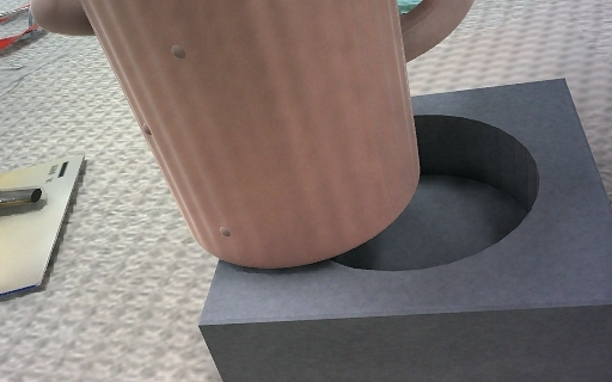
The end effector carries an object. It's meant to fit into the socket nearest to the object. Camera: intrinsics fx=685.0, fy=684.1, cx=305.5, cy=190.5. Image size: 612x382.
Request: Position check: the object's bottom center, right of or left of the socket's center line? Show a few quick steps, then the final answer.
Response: Bottom at (302, 188), socket at (405, 182)
Gap along the axis ≈ 1.1 mm
Pushed straight in, it lands at (303, 191)
Its miss has a component of 102.5 px left
Scale that way ≈ 3.22 px/mm
Offset = 102.5 / 3.22 = 31.8 mm
=> Left

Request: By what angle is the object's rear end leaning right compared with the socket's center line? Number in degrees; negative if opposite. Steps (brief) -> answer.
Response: Bottom at (302, 188)
50 mm back along its center line: (259, 44)
If it were straight, that would be at (264, 44)
The difference has a component of 5.1 px left
At about 3.65 px/mm, that's 5.1 / 3.65 = 1.4 mm
Its rear end leans asin(1.4 / 50) = 2° that way, so its bottom points right
=> -2

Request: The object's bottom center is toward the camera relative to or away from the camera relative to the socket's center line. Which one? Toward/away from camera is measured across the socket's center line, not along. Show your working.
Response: Bottom at (302, 188), socket at (405, 182)
Gap along the axis ≈ 1.1 mm
Pushed straight in, it lands at (303, 191)
Its miss has a component of 12.3 px away from the camera
Scale that way ≈ 1.9 px/mm
Offset = 12.3 / 1.9 = 6.5 mm
=> Away

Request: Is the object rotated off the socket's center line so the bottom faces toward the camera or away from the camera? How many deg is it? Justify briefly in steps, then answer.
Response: Bottom at (302, 188)
50 mm back along its center line: (259, 44)
If it were straight, that would be at (264, 44)
The difference has a component of 0.8 px away from the camera
At about 1.5 px/mm, that's 0.8 / 1.5 = 0.5 mm
Its rear end leans asin(0.5 / 50) = 1° that way, so its bottom points toward the camera
=> Toward, 1 degree

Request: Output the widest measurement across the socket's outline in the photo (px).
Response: 257 px

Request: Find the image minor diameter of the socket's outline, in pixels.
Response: 153 px

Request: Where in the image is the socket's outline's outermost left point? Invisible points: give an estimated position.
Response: (282, 208)

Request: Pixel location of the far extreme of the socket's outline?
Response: (385, 119)

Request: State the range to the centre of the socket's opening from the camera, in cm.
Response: 21.1 cm

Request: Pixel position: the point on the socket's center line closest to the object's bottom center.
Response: (405, 179)
